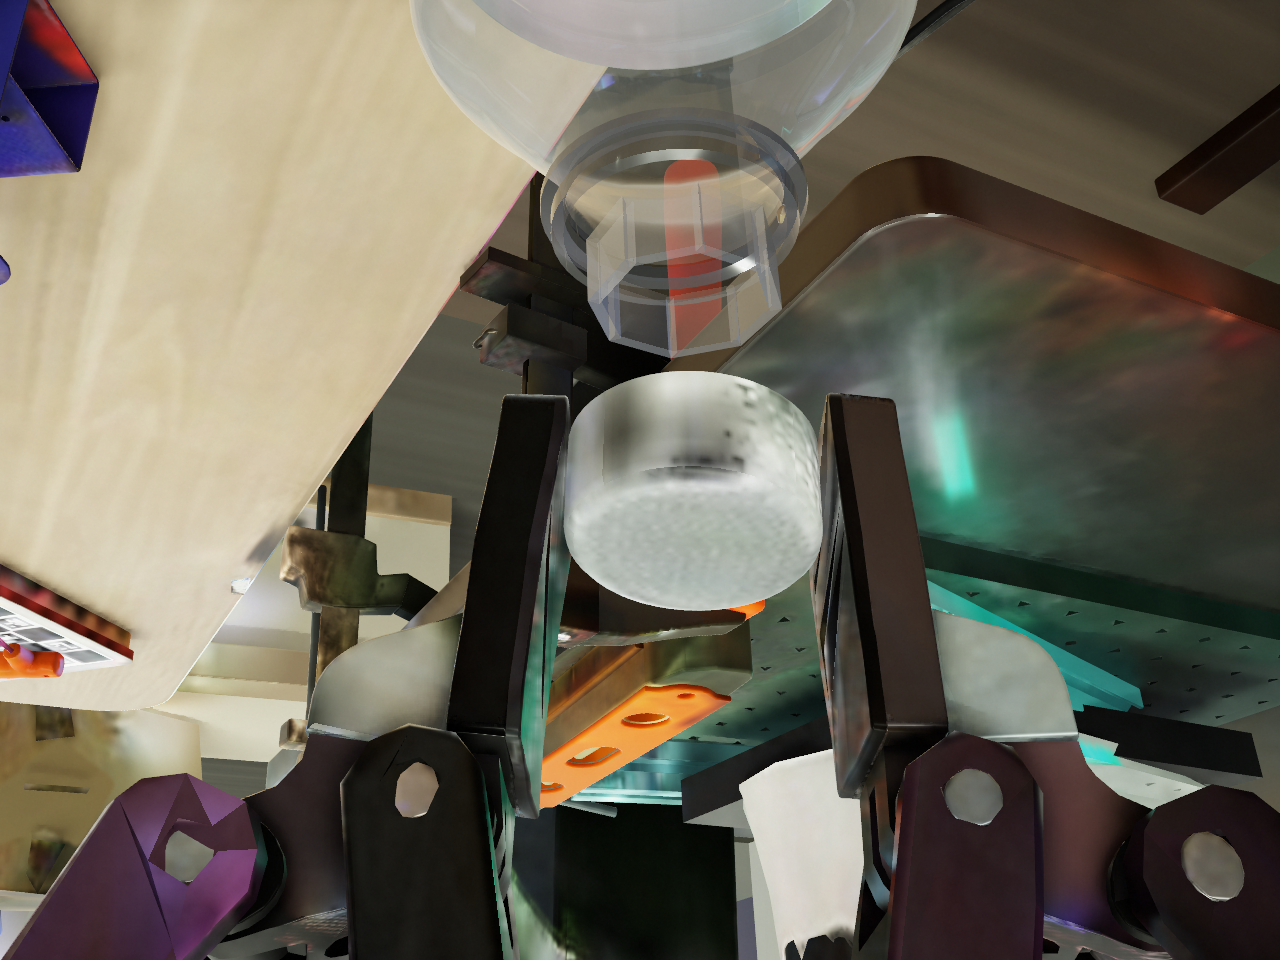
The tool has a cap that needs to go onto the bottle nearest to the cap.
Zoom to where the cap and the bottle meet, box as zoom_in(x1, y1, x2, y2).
zoom_in(420, 90, 960, 630)
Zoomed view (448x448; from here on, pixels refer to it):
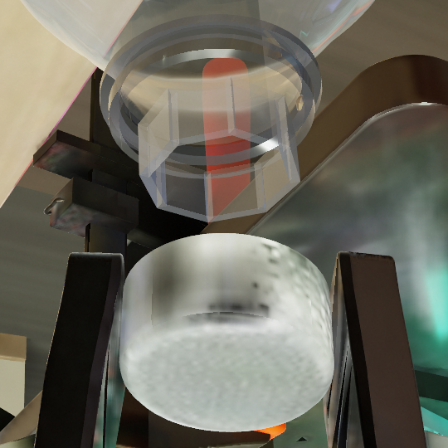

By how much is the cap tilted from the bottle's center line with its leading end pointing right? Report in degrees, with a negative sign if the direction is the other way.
+4

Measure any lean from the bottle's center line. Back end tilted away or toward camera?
toward

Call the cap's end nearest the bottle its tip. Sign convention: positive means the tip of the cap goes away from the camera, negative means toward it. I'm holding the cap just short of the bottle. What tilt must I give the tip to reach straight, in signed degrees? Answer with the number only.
-8

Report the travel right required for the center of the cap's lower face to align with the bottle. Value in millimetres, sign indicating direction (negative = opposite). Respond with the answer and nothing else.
+0.3
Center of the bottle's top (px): x=220, y=178
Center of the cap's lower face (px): x=226, y=301
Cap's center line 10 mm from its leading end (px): x=225, y=369
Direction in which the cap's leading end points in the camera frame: [0.03, -0.82, 0.58]
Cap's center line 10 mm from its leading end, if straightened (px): x=231, y=375
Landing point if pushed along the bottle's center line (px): x=218, y=178
